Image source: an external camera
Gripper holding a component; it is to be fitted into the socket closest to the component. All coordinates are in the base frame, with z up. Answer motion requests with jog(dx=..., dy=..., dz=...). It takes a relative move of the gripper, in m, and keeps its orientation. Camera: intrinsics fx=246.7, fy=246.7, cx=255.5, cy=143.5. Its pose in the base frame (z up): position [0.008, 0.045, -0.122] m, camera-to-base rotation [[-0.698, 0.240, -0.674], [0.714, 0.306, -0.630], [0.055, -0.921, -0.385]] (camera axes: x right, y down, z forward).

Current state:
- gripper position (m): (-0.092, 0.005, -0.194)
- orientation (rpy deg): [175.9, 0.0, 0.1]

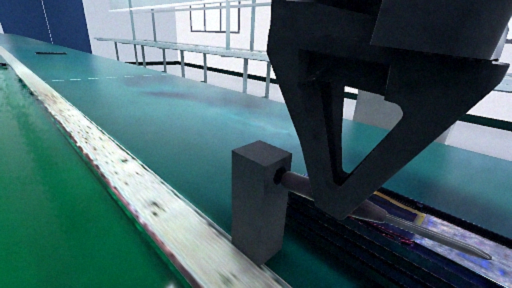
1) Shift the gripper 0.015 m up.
jog(dx=0.000, dy=0.000, dz=0.015)
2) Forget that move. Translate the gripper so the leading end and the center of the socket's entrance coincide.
jog(dx=0.000, dy=-0.003, dz=0.000)
